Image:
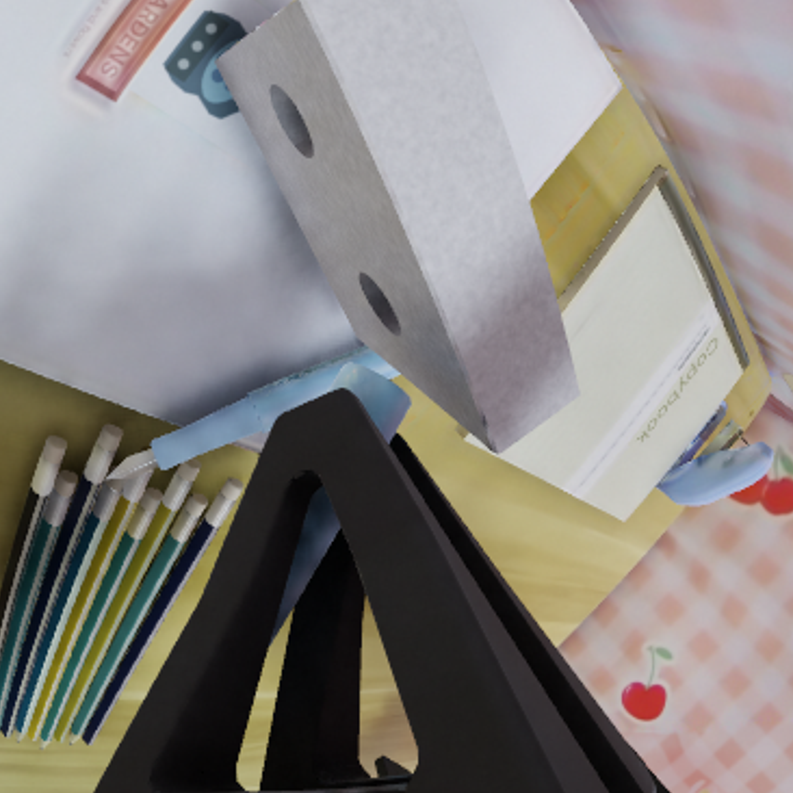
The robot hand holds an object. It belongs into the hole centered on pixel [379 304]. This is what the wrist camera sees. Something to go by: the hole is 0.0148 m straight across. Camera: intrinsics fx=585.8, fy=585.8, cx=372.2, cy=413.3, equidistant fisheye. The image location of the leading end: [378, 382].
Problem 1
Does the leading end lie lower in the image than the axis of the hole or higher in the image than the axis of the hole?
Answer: lower
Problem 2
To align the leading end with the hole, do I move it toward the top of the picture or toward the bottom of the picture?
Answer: up
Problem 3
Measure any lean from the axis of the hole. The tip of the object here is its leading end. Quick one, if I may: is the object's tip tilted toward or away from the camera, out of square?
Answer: Away
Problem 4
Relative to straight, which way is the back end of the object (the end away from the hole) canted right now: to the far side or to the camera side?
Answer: Camera side
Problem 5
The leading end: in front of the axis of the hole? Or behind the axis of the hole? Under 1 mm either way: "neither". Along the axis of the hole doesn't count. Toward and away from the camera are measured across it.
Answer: in front
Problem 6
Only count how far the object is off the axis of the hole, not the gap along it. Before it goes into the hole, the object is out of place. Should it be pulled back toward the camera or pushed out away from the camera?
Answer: Pushed out
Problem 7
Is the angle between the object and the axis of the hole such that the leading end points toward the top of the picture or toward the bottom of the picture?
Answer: up
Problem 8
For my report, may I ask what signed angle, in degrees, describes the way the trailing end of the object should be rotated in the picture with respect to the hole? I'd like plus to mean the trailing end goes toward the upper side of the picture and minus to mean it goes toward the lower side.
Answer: +25.5°
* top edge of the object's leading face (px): [345, 361]
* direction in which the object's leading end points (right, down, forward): [0.50, -0.85, 0.16]
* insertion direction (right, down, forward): [0.83, -0.54, 0.13]
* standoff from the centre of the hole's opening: 10.3 mm
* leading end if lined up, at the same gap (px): [335, 332]
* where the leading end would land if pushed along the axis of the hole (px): [426, 351]
